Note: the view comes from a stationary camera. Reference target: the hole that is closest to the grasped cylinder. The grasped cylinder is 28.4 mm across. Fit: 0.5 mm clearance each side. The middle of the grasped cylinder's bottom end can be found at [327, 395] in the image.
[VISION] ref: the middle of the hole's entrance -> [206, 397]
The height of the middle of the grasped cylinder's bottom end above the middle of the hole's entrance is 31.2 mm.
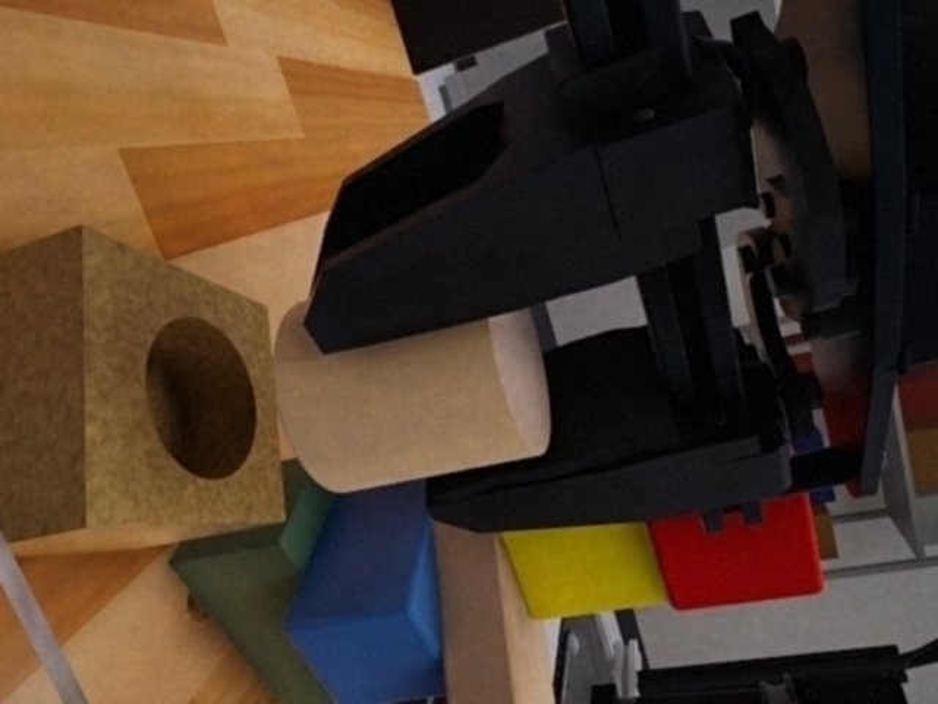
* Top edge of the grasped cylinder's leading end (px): [304, 301]
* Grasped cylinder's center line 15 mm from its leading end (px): [421, 373]
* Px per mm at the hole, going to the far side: 3.6
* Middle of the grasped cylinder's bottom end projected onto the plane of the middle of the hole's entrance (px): [155, 436]
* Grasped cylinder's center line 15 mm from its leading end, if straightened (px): [421, 373]
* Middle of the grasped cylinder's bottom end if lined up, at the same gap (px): [362, 358]
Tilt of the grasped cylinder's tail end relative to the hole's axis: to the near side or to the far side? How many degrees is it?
0 degrees
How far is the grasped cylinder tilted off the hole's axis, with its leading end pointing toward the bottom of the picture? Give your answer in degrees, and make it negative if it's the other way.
0
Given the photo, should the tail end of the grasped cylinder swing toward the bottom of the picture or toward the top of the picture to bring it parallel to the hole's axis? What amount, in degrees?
0 degrees
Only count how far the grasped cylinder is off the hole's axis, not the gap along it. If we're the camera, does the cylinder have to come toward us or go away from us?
away from us
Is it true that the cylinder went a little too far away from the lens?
No
